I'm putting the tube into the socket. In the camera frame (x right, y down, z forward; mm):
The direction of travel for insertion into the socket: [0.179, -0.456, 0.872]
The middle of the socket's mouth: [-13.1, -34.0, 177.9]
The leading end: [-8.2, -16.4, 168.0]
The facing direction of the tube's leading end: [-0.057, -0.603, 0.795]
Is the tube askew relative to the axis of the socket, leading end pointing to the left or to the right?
Left

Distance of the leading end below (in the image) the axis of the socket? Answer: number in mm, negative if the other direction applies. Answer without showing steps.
11.1

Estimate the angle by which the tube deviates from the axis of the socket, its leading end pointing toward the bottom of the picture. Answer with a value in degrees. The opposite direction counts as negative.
-10

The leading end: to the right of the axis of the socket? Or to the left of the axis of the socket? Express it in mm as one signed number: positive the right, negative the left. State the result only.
7.8
